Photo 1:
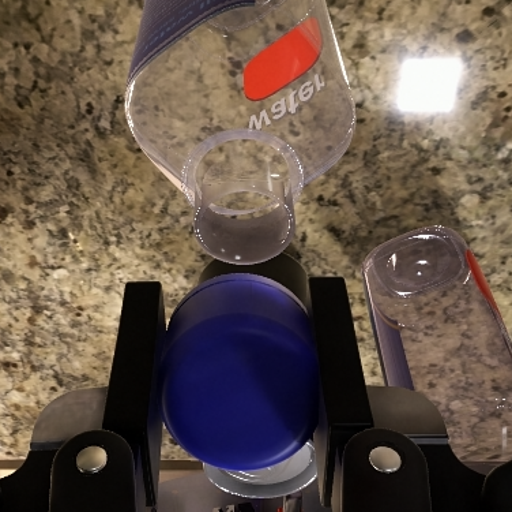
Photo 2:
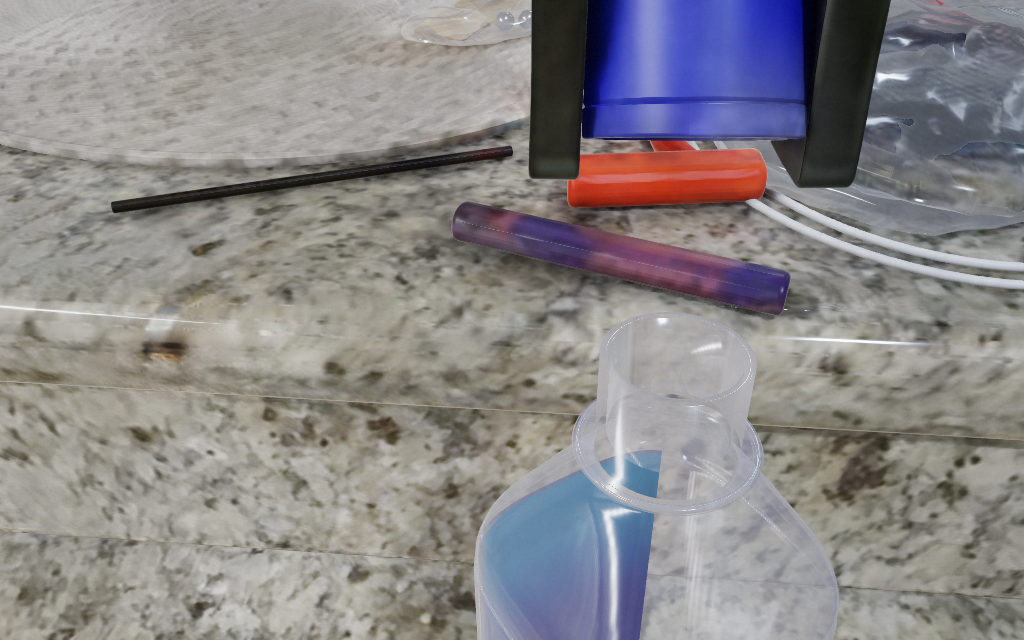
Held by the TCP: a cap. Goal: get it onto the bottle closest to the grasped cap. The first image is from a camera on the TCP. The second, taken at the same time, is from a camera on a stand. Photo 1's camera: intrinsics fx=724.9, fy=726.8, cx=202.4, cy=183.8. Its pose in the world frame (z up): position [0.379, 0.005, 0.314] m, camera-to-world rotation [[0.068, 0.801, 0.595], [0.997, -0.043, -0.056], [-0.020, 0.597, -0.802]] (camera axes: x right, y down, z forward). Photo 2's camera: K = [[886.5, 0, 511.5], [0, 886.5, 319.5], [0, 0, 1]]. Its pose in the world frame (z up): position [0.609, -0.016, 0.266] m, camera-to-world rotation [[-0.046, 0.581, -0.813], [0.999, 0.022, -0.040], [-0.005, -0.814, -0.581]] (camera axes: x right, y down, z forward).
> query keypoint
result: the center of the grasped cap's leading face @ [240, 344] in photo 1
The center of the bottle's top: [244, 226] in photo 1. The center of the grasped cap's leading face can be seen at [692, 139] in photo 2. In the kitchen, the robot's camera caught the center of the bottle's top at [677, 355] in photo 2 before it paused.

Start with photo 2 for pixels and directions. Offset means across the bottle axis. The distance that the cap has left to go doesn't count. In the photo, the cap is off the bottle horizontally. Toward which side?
The left side
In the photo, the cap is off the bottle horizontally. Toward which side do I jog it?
The right side
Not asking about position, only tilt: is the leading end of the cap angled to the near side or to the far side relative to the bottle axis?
near side
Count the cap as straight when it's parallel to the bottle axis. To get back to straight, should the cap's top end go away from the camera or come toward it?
Toward
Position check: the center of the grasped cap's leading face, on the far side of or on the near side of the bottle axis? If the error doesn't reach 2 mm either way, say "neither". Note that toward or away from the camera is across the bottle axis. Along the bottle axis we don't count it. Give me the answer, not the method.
neither
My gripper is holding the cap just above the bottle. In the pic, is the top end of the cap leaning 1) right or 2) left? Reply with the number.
2
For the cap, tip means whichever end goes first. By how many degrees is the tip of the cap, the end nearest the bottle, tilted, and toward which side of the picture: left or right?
5° to the right
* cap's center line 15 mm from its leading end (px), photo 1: [240, 378]
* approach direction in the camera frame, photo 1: [0.02, -0.60, 0.80]
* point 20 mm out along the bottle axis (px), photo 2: [691, 250]
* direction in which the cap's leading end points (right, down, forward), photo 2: [-0.01, 0.98, 0.18]
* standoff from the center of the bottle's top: 37.6 mm
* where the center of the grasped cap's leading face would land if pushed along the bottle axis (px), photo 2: [666, 353]
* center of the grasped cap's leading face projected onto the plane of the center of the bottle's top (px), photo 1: [237, 225]
